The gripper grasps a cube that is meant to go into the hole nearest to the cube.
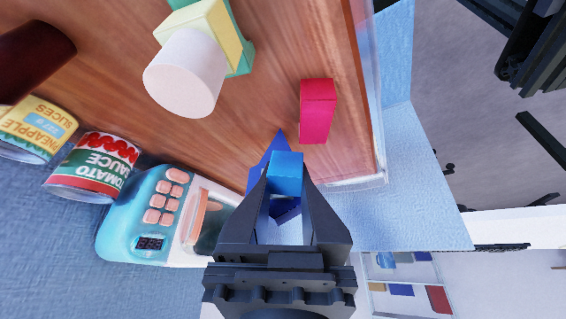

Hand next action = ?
Swing the cube's rear end 5 degrees left and 9 degrees towards the camera, pivoting on its leading end. Twist it 5 degrees counterclockwise, as seen from its rear end. Move the cube 9.8 mm left and 6.2 mm away from the camera. Then push it straight in.

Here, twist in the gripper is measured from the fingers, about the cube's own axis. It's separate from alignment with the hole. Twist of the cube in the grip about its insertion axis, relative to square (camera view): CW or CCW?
CW

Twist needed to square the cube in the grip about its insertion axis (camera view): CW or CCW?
CCW
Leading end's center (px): (286, 182)
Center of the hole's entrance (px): (276, 183)
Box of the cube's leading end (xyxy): [268, 169, 302, 197]
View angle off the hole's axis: 26 degrees
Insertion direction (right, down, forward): [0.08, 0.53, 0.84]
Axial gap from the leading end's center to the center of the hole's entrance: 9.1 mm
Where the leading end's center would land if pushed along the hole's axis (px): (287, 186)
